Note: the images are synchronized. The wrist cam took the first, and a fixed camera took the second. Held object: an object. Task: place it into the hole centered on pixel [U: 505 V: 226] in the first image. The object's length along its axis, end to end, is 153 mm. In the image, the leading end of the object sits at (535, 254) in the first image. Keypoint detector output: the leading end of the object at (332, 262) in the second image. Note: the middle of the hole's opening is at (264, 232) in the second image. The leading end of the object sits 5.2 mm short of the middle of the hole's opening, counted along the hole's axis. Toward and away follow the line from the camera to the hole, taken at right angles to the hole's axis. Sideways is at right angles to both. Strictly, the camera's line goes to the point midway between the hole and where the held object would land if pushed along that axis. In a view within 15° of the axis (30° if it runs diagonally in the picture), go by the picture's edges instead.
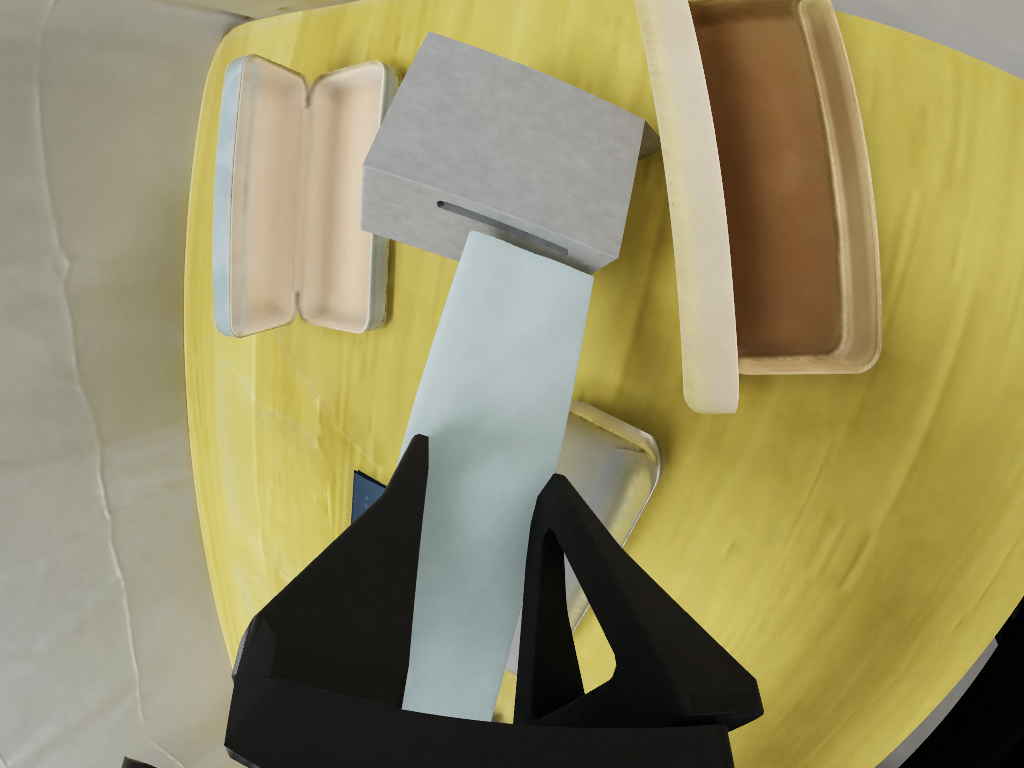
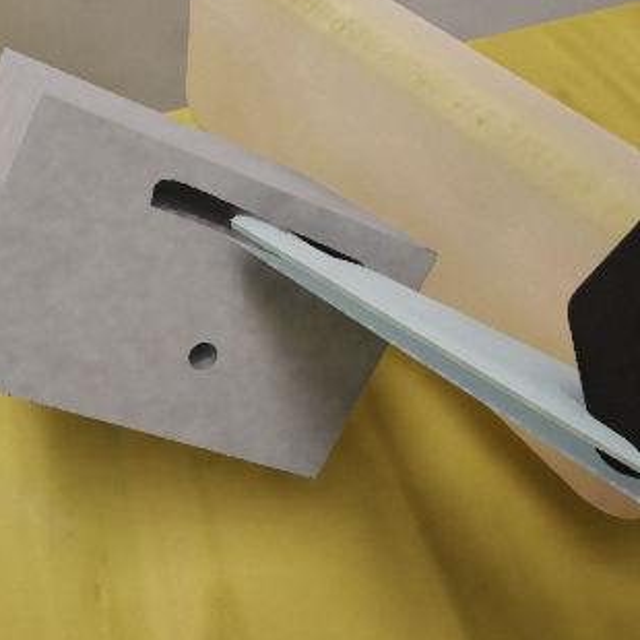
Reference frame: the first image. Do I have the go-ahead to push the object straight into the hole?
Not yet. Swing the object's rear end 6° away from the camera, pivoting on its leading end. Shift the object 11 mm left and 2 mm towards the camera. Then push it straight in.
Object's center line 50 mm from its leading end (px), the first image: (496, 412)
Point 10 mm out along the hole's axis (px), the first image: (496, 255)
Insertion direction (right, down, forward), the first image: [0.25, -0.96, 0.15]
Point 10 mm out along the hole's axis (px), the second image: (289, 253)
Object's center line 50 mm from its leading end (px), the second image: (571, 393)
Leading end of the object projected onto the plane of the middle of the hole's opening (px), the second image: (317, 251)
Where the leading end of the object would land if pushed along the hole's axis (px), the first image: (539, 239)
